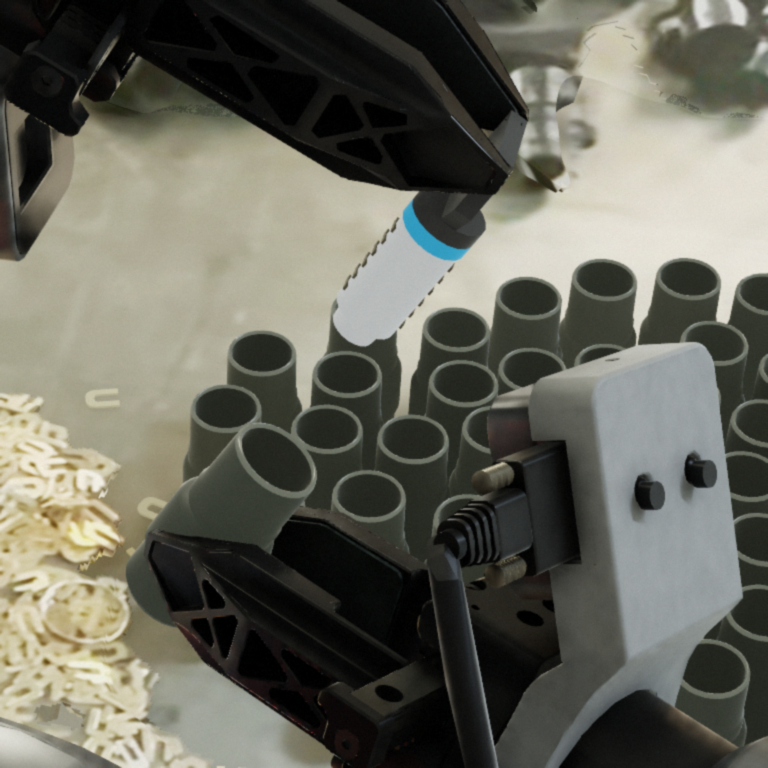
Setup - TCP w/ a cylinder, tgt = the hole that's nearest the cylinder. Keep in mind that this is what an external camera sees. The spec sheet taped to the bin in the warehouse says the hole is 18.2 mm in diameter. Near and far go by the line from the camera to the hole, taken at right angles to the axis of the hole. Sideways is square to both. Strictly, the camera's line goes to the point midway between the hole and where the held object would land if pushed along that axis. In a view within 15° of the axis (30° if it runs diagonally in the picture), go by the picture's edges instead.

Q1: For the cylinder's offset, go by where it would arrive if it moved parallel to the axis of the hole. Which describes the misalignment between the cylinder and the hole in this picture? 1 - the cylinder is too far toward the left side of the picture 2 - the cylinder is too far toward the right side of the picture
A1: 1

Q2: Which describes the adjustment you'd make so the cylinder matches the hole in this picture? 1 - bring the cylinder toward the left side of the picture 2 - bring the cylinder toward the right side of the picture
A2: 2

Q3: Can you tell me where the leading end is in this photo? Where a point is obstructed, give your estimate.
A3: [352, 328]

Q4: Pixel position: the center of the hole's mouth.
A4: [278, 458]

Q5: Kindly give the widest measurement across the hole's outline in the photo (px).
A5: 83

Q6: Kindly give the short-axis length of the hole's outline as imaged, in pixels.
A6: 49

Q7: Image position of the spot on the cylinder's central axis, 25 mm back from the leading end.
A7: [418, 250]

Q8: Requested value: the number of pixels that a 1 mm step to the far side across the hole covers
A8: 2.7

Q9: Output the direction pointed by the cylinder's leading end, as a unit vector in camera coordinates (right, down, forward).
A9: [-0.55, 0.63, 0.54]

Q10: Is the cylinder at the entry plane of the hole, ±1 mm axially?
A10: No

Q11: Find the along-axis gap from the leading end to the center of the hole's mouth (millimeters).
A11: 39.4

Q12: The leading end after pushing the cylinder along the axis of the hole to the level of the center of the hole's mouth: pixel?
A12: [256, 444]

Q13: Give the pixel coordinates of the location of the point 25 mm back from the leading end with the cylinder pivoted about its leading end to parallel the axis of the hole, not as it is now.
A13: [417, 249]
